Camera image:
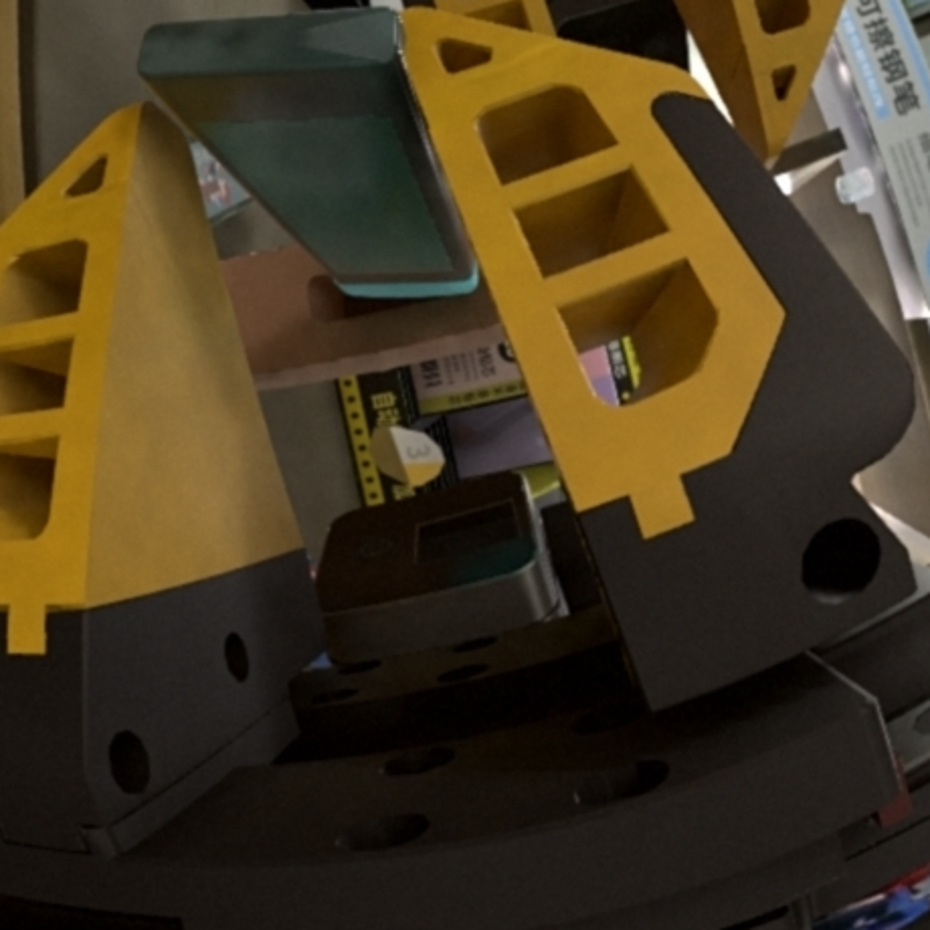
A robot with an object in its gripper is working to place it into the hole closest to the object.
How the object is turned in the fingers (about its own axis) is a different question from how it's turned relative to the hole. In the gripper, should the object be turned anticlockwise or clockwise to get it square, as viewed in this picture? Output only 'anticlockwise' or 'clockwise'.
anticlockwise

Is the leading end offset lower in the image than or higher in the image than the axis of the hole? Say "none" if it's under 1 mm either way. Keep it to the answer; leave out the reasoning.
none

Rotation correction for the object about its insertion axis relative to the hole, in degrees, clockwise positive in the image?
-11

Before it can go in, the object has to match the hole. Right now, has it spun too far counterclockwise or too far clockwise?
clockwise

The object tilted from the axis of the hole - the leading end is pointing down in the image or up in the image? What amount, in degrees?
Down, 4°

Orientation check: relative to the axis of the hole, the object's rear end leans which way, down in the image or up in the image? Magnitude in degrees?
Up, 4°

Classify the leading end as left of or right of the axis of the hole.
Right

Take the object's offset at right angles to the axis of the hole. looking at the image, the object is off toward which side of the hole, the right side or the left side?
the right side

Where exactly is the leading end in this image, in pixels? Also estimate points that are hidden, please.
(412, 281)

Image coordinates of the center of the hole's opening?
(376, 287)

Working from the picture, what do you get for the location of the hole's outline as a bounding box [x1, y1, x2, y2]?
[305, 245, 453, 325]

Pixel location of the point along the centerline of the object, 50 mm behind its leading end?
(371, 218)

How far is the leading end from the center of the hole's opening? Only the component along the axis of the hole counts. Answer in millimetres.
2 mm

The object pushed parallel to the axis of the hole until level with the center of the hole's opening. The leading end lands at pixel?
(414, 282)

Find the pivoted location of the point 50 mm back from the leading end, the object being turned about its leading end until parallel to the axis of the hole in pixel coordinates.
(344, 236)
